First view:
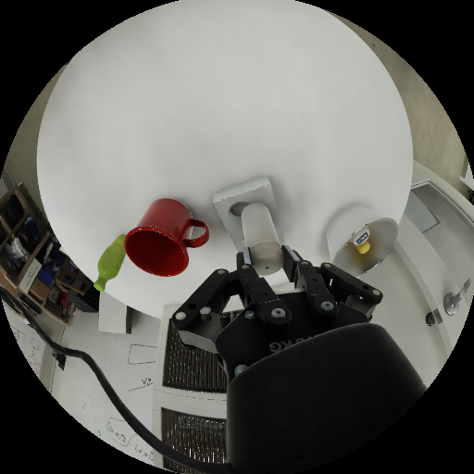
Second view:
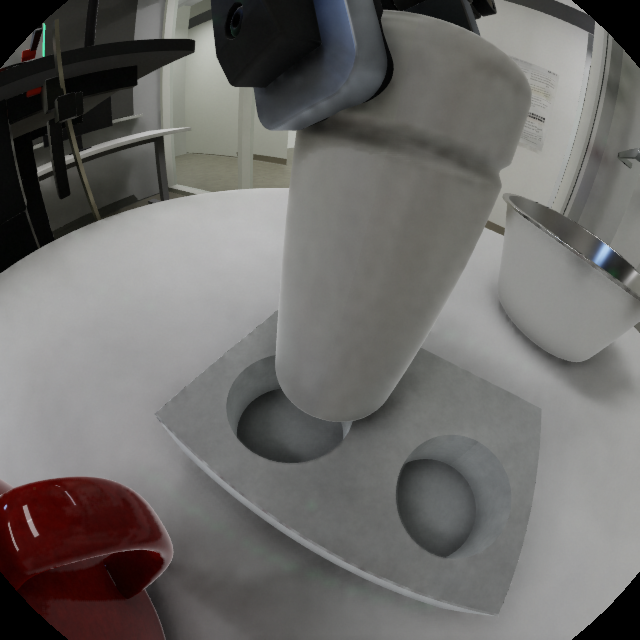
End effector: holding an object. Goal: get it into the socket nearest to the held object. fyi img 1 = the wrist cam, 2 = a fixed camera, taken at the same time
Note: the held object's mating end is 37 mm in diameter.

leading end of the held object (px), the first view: (255, 213)
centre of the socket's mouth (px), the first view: (242, 213)
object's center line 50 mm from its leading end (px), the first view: (261, 240)
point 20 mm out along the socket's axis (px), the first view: (243, 222)
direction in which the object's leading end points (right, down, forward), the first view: [-0.06, -0.71, 0.70]
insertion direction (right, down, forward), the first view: [-0.04, -0.66, 0.75]
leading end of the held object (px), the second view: (334, 371)
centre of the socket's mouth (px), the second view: (290, 402)
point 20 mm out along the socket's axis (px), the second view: (291, 358)
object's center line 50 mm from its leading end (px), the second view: (380, 223)
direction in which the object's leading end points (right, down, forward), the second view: [-0.15, 0.71, 0.69]
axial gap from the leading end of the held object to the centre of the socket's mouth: 1.7 mm
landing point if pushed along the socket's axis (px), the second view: (333, 374)
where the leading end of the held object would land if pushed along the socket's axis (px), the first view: (254, 212)
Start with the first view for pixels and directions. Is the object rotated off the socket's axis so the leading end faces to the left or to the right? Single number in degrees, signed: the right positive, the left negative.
-0.4
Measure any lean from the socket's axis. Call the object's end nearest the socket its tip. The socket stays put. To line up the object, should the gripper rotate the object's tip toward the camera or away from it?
Rotate the tip 4.2° away from the camera.
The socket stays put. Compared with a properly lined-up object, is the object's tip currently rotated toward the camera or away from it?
The tip is rotated 4.2° toward the camera.
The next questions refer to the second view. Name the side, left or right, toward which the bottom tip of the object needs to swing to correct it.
right
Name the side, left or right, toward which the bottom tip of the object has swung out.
left
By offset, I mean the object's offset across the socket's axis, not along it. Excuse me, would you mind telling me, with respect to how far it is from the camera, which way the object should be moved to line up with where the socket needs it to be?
Nearer the camera
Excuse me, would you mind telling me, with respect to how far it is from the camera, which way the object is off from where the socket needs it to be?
Too far from the camera
